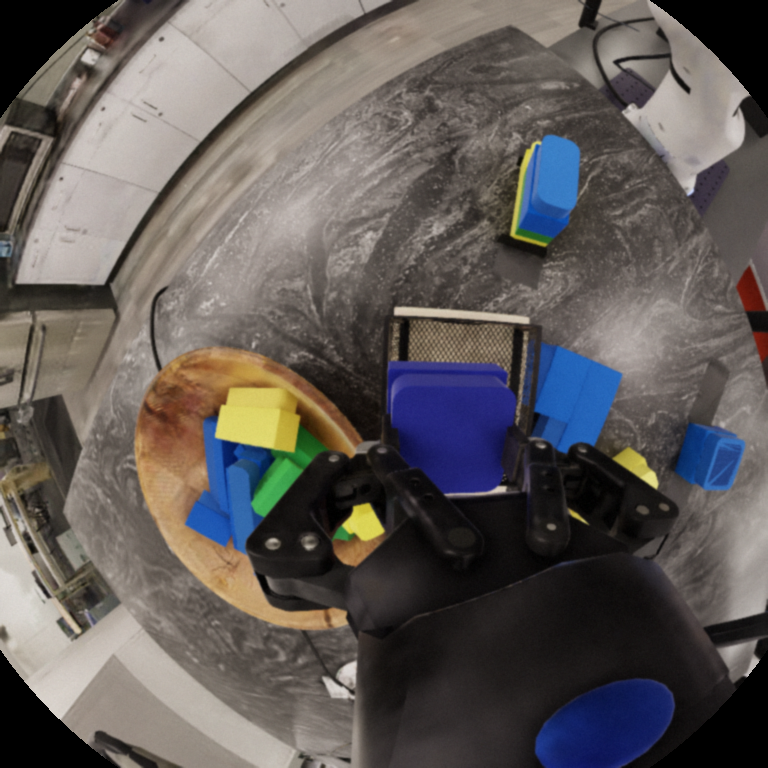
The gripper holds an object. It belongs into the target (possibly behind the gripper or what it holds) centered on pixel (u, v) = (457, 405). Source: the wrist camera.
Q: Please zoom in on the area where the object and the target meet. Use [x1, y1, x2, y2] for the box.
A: [260, 180, 610, 530]
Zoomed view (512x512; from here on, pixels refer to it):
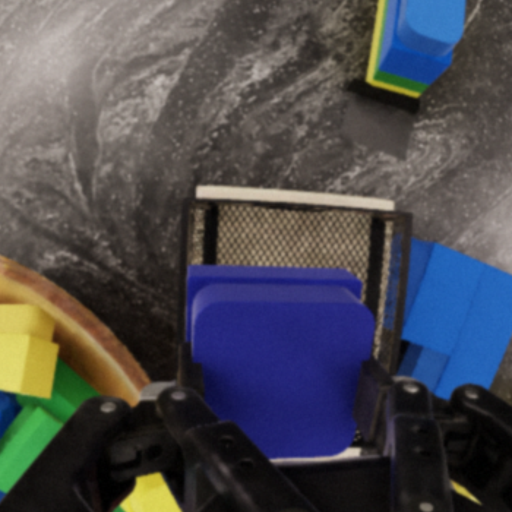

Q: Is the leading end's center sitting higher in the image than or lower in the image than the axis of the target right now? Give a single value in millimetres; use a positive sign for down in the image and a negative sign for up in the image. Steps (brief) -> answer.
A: Leading end at (264, 342), target at (289, 329)
Gap along the axis ≈ 13.8 mm
Pushed straight in, it lands at (265, 334)
Its miss has a component of 6.3 px down in the image
Scale that way ≈ 2.25 px/mm
Offset = 6.3 / 2.25 = 2.8 mm
Answer: 2.8

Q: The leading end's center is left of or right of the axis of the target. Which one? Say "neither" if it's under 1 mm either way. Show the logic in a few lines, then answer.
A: Leading end at (264, 342), target at (289, 329)
Gap along the axis ≈ 13.8 mm
Pushed straight in, it lands at (265, 334)
Its miss has a component of 23.6 px left
Scale that way ≈ 2.29 px/mm
Offset = 23.6 / 2.29 = 10.3 mm
Answer: Left

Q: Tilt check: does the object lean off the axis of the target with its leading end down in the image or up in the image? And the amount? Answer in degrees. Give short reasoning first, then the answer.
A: Leading end at (264, 342)
30 mm back along its center line: (277, 376)
If it were straight, that would be at (259, 363)
The difference has a component of 12.5 px down in the image
At about 2.74 px/mm, that's 12.5 / 2.74 = 4.6 mm
Its tail end leans asin(4.6 / 30) = 9° that way, so its leading end points up in the image
Answer: 9° up

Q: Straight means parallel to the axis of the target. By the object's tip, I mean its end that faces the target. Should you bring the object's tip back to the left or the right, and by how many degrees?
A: The right, 12°

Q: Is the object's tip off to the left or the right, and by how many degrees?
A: The left, 12°

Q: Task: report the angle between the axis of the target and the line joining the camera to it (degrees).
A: 13

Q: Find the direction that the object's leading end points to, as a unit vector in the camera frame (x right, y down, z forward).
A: [0.01, -0.31, 0.95]
